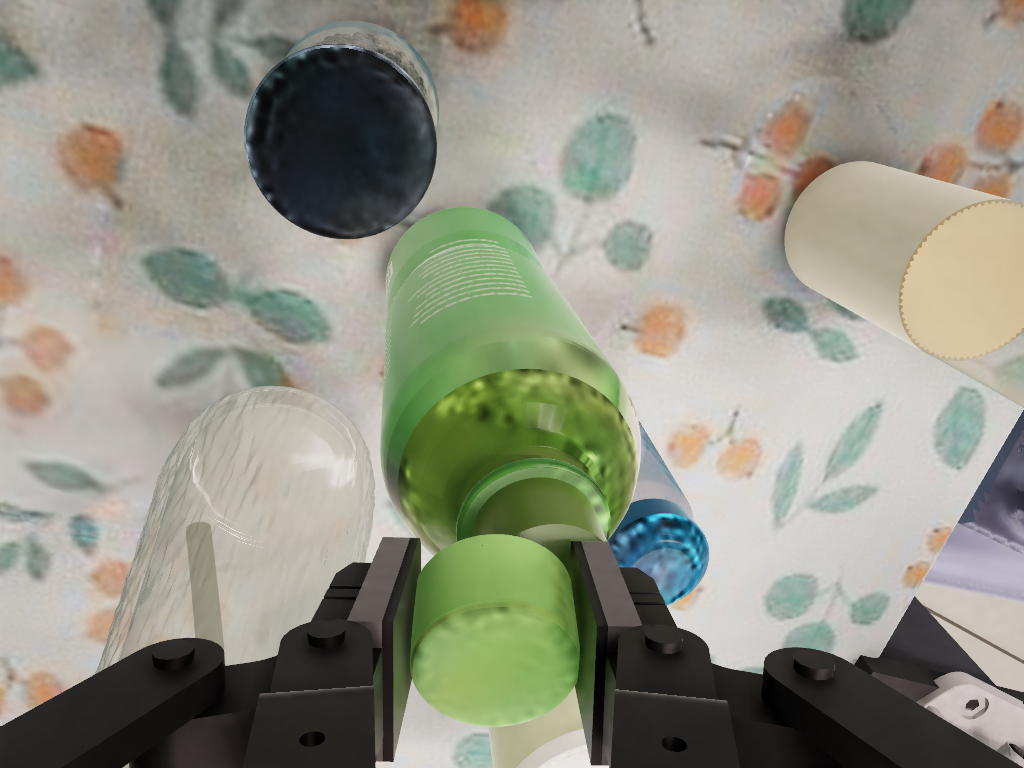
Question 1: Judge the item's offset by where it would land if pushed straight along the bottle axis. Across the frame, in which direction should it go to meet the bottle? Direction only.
right
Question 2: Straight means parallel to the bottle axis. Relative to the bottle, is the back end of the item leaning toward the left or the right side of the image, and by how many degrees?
Toward the left side, 6 degrees
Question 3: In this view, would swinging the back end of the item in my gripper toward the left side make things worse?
Yes
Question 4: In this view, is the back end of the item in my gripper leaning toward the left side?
Yes
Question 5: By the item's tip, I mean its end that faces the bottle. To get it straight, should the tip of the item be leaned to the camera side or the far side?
Lean it 4° to the far side.
